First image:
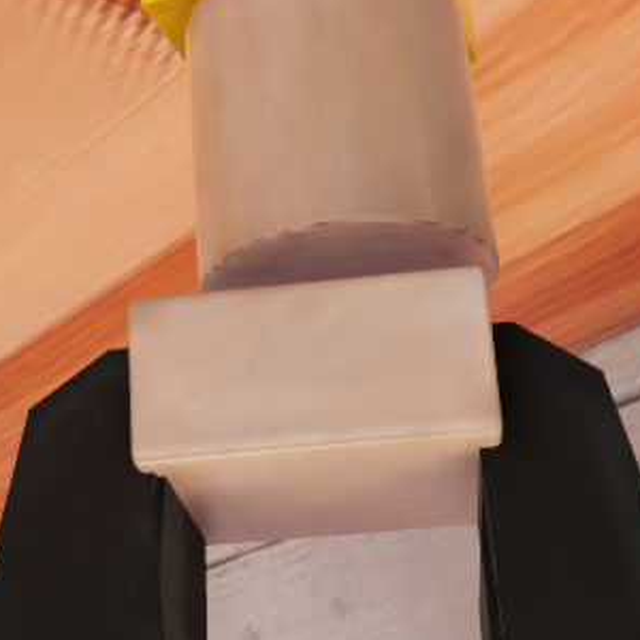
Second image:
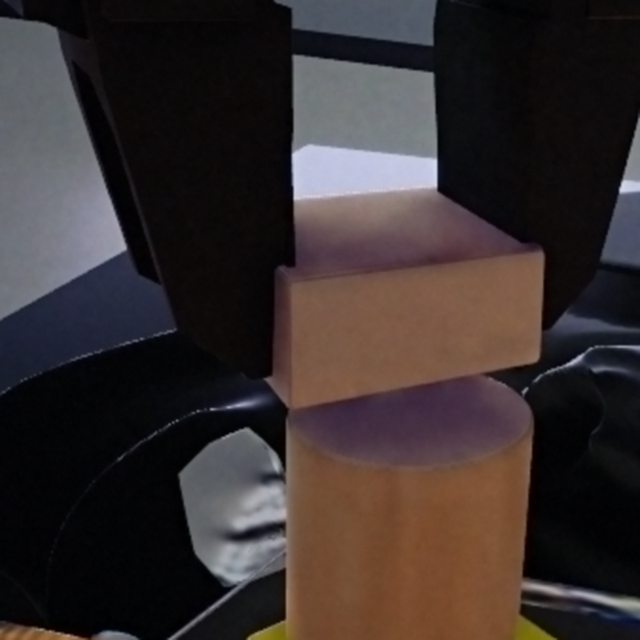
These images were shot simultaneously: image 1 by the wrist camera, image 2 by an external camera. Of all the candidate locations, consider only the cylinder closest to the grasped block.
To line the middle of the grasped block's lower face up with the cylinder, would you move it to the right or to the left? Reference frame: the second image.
Right
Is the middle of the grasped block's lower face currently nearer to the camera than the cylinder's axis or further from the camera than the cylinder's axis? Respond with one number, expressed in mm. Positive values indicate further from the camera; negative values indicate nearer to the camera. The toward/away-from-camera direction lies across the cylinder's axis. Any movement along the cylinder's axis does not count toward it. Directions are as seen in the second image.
+4
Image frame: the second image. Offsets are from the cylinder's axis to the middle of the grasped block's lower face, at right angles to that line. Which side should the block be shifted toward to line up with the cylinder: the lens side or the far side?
the lens side
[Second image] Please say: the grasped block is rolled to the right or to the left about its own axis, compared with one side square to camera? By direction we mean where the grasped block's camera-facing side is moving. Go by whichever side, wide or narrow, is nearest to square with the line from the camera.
Right
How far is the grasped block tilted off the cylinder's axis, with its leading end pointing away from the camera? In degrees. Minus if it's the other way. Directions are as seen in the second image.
+1
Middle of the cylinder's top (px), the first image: (349, 288)
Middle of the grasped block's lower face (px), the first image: (319, 341)
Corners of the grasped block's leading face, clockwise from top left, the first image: (124, 293), (484, 258), (484, 381), (187, 407)
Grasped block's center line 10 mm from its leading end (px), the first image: (326, 446)
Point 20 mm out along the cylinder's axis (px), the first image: (370, 489)
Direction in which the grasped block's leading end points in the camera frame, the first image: [-0.05, -0.91, 0.42]
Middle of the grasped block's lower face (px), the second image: (373, 341)
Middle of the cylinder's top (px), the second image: (413, 410)
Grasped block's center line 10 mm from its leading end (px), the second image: (373, 262)
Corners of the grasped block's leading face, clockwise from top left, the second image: (210, 317), (435, 285), (542, 365), (290, 415)
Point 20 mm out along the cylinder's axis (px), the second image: (419, 251)
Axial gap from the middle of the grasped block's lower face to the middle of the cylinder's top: 7 mm
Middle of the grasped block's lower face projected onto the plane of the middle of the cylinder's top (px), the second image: (371, 396)
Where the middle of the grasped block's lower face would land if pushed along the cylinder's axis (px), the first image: (313, 268)
